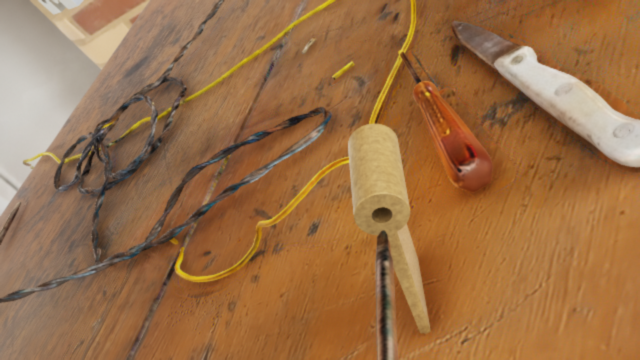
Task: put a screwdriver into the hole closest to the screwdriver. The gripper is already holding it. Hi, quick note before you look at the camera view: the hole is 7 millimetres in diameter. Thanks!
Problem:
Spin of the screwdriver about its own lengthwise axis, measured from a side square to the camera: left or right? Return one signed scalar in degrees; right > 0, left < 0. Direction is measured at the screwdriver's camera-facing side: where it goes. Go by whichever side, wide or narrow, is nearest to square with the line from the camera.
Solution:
-13.9
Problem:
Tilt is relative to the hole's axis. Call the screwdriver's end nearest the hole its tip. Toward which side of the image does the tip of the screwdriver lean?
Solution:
Right
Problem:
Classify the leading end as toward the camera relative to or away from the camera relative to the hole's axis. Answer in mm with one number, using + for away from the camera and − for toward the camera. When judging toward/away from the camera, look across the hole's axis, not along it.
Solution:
-0.1
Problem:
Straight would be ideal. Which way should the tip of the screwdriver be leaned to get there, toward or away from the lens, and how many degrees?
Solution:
Toward the lens, 10.1°
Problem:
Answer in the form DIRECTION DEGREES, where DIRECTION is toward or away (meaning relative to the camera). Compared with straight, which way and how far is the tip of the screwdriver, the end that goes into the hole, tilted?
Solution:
away 10.1
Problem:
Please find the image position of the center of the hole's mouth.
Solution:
[382, 215]
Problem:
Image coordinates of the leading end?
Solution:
[383, 231]
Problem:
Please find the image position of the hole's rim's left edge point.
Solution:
[371, 216]
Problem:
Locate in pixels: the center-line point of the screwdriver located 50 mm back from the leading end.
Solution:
[387, 335]
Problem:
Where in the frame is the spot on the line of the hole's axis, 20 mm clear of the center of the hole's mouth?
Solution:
[387, 257]
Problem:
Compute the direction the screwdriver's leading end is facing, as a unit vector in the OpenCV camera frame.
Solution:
[0.06, -0.49, 0.87]
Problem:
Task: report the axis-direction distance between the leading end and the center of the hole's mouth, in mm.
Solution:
7.9 mm
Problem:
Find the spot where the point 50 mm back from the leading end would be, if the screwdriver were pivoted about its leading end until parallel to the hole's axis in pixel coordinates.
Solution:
[399, 357]
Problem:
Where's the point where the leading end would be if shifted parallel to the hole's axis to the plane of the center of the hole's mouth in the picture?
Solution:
[381, 215]
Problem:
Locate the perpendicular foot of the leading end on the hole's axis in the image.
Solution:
[384, 231]
